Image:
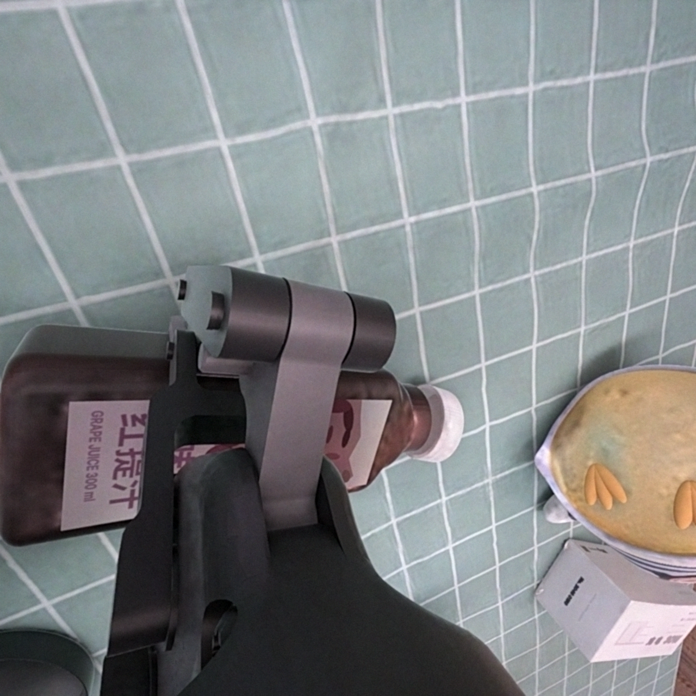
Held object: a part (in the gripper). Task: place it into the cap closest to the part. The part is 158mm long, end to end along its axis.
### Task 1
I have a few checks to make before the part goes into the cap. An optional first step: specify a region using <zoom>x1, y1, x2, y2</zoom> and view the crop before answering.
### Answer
<zoom>310, 340, 490, 520</zoom>
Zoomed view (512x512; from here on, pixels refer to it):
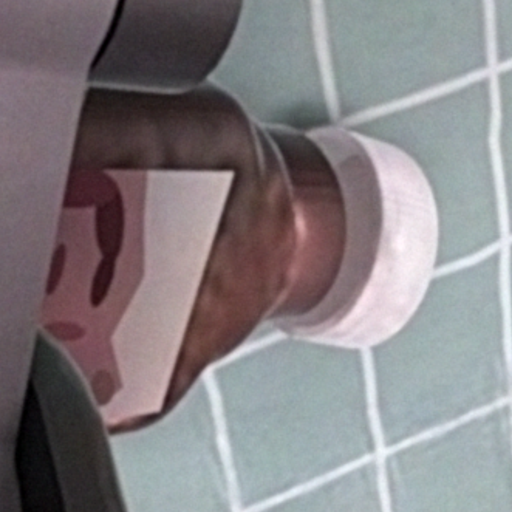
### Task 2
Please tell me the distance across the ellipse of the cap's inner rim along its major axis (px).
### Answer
193 px
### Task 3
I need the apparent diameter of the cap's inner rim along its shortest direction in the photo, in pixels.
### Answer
117 px
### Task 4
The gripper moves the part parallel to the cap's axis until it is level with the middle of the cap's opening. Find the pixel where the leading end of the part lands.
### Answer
(311,229)
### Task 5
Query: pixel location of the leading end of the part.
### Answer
(276,220)
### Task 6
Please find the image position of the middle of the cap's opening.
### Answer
(310,229)
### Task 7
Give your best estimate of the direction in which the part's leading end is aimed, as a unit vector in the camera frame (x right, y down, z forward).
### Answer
[0.83, 0.08, 0.56]
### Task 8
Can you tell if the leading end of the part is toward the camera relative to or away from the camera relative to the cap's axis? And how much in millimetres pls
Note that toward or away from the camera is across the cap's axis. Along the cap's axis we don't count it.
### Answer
Toward, 0.3 mm
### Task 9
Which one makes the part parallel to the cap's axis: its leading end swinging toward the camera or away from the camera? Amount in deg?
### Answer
Toward, 10°
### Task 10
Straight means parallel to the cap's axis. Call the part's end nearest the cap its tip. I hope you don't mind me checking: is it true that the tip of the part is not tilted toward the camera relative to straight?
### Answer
Yes
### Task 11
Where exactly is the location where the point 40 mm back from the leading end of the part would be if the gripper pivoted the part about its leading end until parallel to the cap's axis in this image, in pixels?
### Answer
(90,172)
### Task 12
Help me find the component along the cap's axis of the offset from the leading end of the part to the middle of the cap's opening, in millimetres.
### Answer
8.3 mm
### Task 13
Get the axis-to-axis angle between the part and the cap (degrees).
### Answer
15°
